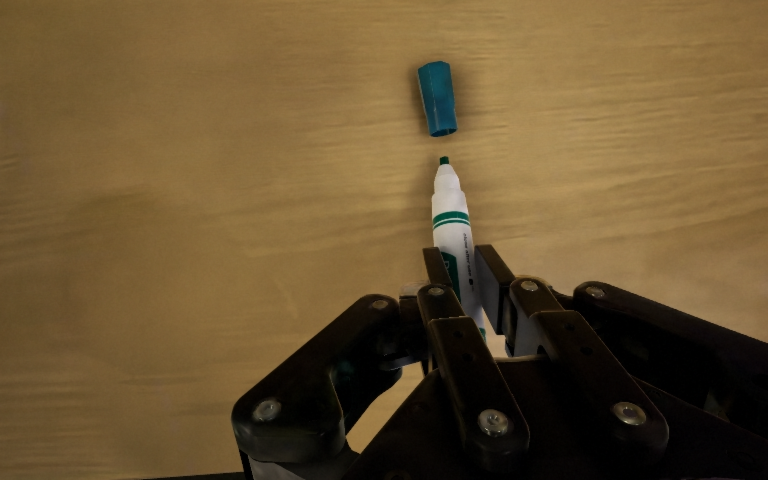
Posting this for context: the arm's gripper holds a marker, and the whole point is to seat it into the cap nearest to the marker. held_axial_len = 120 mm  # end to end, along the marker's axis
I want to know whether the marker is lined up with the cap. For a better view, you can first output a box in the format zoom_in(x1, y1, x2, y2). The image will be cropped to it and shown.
zoom_in(390, 100, 500, 210)
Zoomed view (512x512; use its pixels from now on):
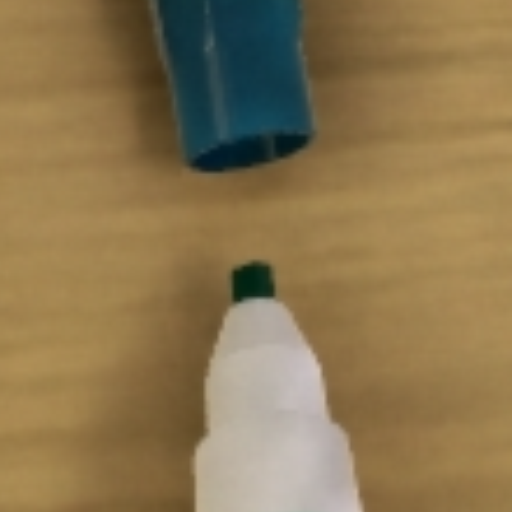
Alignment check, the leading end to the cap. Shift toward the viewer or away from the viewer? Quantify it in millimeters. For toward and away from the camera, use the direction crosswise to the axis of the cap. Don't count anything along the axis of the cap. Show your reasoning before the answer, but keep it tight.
Leading end at (253, 261), cap at (250, 152)
Gap along the axis ≈ 11.7 mm
Pushed straight in, it lands at (235, 155)
Its miss has a component of 0.1 px away from the viewer
Scale that way ≈ 2.23 px/mm
Offset = 0.1 / 2.23 = 0.0 mm
=> 0.0 mm
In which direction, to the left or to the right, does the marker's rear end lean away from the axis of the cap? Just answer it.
Left
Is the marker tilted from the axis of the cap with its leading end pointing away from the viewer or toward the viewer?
Away
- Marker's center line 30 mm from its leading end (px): (280, 502)
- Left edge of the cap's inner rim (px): (190, 165)
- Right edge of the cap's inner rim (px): (310, 139)
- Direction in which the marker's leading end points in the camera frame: [-0.02, -0.91, 0.42]
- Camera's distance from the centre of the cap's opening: 20.9 cm
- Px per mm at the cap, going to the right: 9.4
